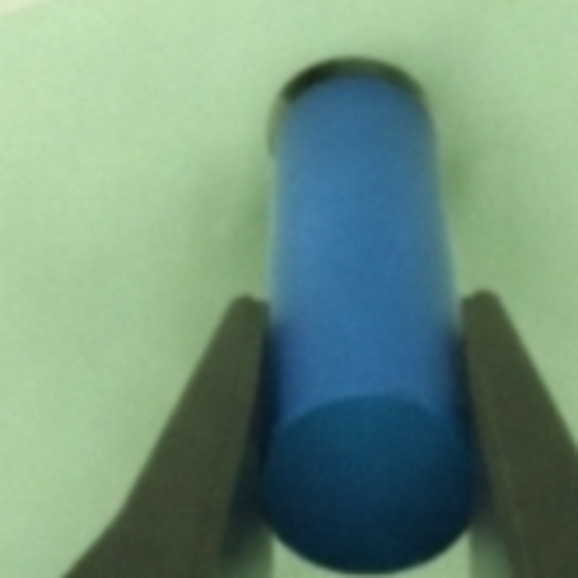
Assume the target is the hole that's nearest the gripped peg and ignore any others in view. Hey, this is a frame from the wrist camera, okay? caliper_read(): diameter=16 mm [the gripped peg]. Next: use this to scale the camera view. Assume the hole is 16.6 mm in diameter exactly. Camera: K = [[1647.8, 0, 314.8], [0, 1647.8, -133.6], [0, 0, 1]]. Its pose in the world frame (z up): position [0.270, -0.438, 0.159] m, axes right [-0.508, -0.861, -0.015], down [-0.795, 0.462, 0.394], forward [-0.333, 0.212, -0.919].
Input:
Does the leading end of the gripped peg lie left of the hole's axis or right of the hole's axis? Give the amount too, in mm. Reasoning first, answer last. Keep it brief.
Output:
Leading end at (356, 145), hole at (352, 132)
Gap along the axis ≈ 1.9 mm
Pushed straight in, it lands at (356, 135)
Its miss has a component of 3.5 px right
Scale that way ≈ 10.1 px/mm
Offset = 3.5 / 10.1 = 0.3 mm
Answer: Right, 0.3 mm
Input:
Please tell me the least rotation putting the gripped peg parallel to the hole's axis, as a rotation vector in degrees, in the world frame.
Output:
[-3, -4, 0]
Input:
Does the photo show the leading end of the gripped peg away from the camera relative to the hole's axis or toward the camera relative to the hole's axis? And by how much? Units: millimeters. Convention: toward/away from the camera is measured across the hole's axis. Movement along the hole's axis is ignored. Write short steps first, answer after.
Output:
Leading end at (356, 145), hole at (352, 132)
Gap along the axis ≈ 1.9 mm
Pushed straight in, it lands at (356, 135)
Its miss has a component of 2.7 px away from the camera
Scale that way ≈ 8.64 px/mm
Offset = 2.7 / 8.64 = 0.3 mm
Answer: Away, 0.3 mm
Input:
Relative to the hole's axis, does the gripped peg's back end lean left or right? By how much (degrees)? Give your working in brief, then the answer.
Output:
Leading end at (356, 145)
50 mm back along its center line: (369, 486)
If it were straight, that would be at (361, 538)
The difference has a component of 7.7 px right
At about 14.37 px/mm, that's 7.7 / 14.37 = 0.5 mm
Its back end leans asin(0.5 / 50) = 1° that way, so its leading end points left
Answer: Right, 1°
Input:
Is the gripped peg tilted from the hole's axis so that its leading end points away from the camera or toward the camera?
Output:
Away
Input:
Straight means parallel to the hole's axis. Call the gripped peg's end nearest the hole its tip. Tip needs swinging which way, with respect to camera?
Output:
Toward the camera.
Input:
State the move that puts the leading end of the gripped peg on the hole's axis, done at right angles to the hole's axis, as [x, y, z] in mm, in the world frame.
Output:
[0.4, 0.1, 0.0]
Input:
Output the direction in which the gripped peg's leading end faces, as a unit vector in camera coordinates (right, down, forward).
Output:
[0.01, -0.31, 0.95]
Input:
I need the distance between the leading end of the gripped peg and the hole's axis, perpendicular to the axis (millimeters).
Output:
0.5 mm
